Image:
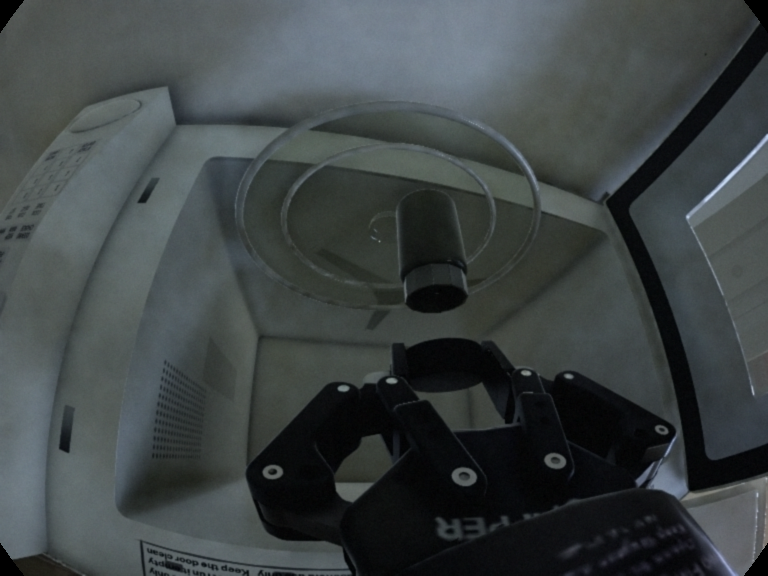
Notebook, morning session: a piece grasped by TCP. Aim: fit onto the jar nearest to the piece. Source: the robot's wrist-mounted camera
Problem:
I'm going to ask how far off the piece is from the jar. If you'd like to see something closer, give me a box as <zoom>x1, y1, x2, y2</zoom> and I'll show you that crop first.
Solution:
<zoom>390, 240, 580, 430</zoom>
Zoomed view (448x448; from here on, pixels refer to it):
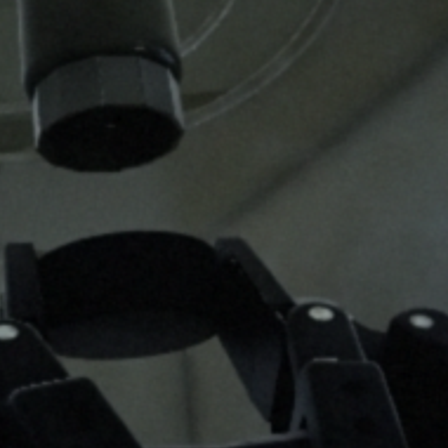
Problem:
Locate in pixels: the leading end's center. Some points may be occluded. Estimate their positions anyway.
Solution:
[124, 265]
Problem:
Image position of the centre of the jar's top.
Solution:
[110, 141]
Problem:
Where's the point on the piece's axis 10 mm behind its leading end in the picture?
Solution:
[127, 307]
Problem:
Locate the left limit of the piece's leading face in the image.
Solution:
[30, 273]
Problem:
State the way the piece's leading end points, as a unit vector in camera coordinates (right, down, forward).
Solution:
[0.00, -0.84, 0.54]
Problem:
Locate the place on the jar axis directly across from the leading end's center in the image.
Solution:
[123, 269]
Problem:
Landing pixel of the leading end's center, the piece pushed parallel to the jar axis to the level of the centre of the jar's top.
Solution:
[111, 136]
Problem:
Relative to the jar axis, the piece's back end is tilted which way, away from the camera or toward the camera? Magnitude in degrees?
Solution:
toward, 3.1°
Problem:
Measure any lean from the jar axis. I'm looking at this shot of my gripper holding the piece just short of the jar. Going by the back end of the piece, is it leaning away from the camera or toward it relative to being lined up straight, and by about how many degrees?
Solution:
Toward the camera, 3.1°
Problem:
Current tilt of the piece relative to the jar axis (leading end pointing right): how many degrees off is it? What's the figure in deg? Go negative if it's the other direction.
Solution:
0.4
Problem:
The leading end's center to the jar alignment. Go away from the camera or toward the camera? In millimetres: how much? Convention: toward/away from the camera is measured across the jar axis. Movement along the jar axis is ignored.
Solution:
away, 2.7 mm
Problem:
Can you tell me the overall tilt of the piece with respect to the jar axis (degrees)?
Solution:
3.1°
